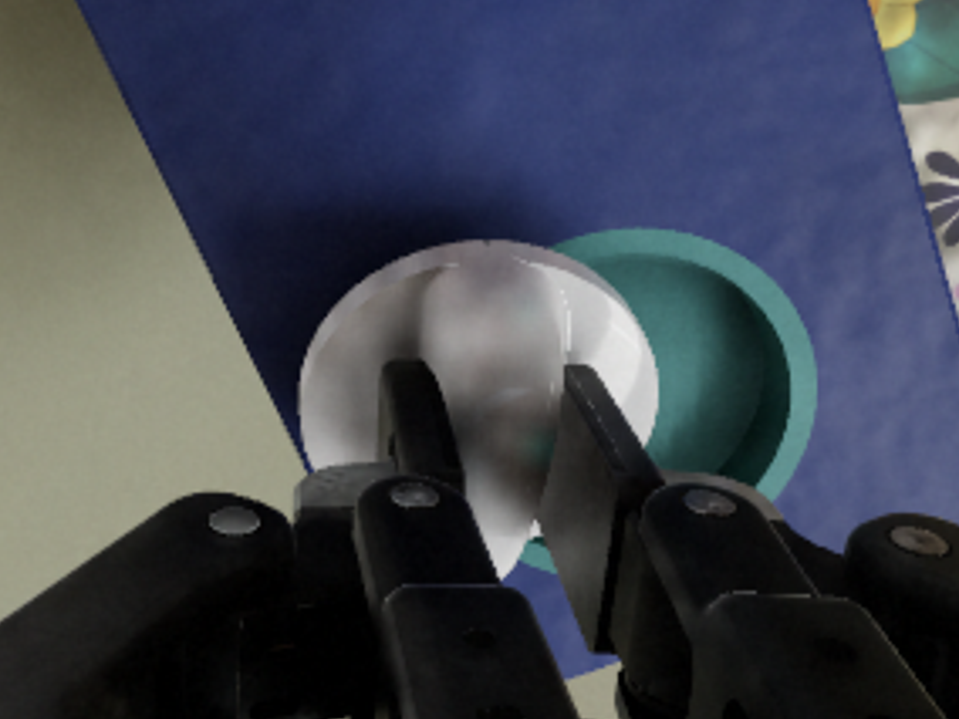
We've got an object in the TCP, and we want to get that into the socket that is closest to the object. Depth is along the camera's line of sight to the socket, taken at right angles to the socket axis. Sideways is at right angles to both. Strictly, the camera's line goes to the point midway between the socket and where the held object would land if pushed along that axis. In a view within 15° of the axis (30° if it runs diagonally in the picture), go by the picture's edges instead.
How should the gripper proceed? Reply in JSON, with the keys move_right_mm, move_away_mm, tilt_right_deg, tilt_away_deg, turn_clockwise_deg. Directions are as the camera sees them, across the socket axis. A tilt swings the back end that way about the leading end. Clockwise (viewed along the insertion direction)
{"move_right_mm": 18.1, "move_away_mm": 18.3, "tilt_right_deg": 5, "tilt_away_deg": -9, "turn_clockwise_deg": 0}
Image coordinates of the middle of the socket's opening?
(620, 412)
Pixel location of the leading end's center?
(472, 392)
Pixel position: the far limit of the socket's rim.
(683, 541)
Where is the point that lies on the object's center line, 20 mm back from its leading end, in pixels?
(495, 480)
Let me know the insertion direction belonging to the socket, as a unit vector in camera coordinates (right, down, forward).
[0.02, -0.33, 0.94]
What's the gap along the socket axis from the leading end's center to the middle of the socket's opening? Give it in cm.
0.92 cm
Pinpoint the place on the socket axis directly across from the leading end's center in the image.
(637, 439)
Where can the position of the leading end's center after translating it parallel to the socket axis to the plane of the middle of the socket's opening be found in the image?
(462, 367)
